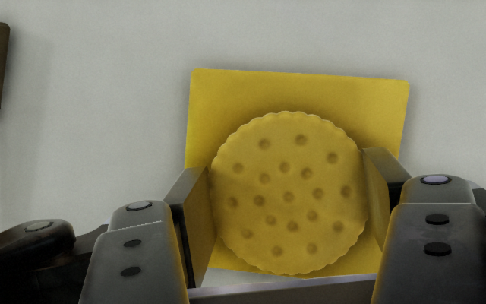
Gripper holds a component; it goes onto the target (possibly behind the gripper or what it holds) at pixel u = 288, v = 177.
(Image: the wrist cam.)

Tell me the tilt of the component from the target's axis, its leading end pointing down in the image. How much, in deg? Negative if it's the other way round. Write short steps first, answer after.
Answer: Leading end at x=288, y=192
10 mm back along its center line: x=288, y=203
If it were straight, that would be at x=288, y=201
The difference has a component of 2.3 px down in the image
At about 3.6 px/mm, that's 2.3 / 3.6 = 0.6 mm
Its rear end leans asin(0.6 / 10) = 3° that way, so its leading end points up in the image
So: -3

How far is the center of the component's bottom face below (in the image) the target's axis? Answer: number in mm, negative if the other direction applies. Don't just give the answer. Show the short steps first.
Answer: Leading end at x=288, y=192, target at x=288, y=177
Gap along the axis ≈ 8.1 mm
Pushed straight on, it lands at x=288, y=186
Its miss has a component of 9.5 px down in the image
Scale that way ≈ 3.19 px/mm
Offset = 9.5 / 3.19 = 3.0 mm
So: +3.0

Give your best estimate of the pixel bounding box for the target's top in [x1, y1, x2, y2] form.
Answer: [176, 62, 411, 288]

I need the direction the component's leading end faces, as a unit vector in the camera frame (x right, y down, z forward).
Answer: [0.08, -0.21, 0.97]

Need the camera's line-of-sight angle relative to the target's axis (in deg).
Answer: 11

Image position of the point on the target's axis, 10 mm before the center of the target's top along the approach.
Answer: x=288, y=184
